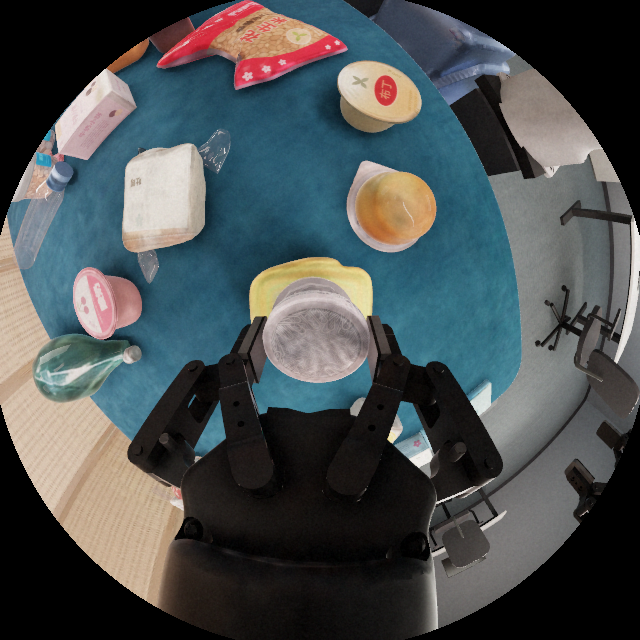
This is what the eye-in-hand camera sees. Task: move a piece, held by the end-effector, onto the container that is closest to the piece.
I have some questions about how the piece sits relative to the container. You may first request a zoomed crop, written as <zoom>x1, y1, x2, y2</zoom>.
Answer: <zoom>220, 220, 370, 370</zoom>
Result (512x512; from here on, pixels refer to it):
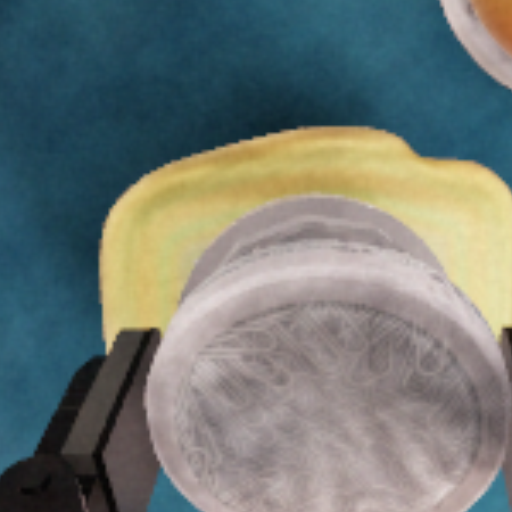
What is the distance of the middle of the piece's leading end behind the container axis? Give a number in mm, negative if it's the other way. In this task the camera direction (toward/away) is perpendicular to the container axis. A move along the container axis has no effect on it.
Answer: -0.9
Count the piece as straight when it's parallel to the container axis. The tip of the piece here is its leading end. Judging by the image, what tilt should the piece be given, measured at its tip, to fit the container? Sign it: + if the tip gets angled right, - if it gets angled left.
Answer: -10.1°
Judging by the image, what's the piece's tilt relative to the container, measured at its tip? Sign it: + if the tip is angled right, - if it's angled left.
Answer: 10.1°
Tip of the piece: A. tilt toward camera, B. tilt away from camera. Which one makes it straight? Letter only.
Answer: B
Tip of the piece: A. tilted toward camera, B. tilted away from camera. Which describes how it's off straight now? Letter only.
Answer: A
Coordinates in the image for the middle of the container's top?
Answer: (321, 354)
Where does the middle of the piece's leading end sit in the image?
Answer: (329, 399)
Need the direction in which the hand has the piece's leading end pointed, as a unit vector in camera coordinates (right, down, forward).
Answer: [0.03, -0.54, 0.84]
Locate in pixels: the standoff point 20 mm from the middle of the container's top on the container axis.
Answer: (331, 393)
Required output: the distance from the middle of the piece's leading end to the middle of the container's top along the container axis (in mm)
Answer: 24.4
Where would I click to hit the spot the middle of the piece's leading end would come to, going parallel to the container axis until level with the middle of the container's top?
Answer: (318, 350)
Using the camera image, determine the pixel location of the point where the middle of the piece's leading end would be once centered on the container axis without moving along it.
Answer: (333, 403)
